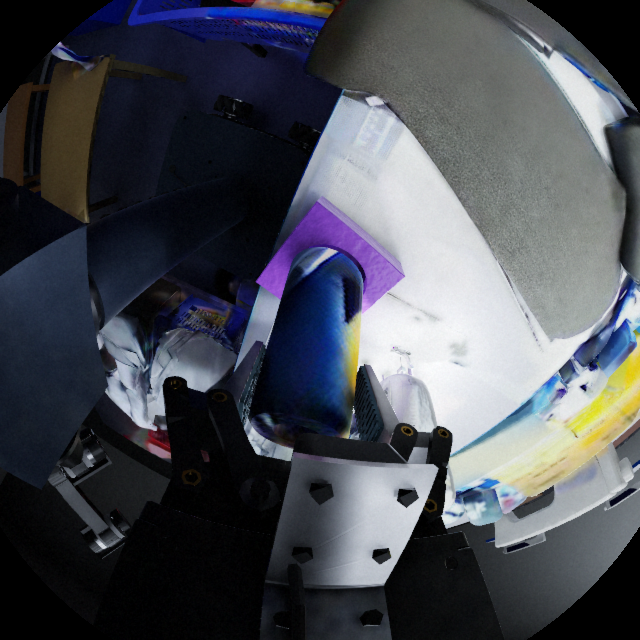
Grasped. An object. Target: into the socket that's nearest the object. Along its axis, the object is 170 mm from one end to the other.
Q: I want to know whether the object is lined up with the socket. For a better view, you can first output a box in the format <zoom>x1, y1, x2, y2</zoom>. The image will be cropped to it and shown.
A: <zoom>190, 180, 490, 480</zoom>
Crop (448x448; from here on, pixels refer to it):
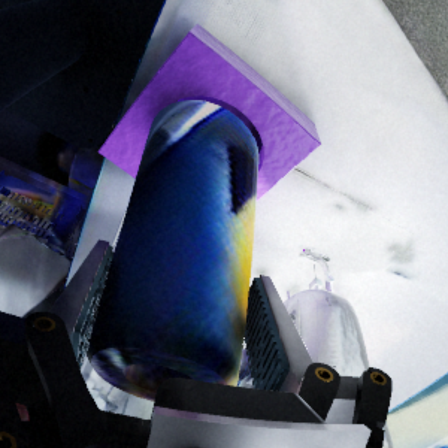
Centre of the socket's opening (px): (211, 144)
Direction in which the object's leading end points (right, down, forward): [0.08, -0.63, 0.77]
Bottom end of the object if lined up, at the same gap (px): (210, 150)
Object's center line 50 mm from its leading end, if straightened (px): (195, 181)
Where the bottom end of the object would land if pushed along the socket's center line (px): (207, 138)
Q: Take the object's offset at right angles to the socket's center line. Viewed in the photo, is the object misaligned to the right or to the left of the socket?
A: Left
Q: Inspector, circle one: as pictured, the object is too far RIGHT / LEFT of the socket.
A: Left
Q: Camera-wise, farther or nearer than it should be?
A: Nearer
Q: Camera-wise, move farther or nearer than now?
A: Farther
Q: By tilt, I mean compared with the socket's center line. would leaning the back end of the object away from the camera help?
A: no
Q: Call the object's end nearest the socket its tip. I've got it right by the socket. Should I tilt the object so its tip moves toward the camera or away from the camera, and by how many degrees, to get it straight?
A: Tip away from the camera, 3.5°
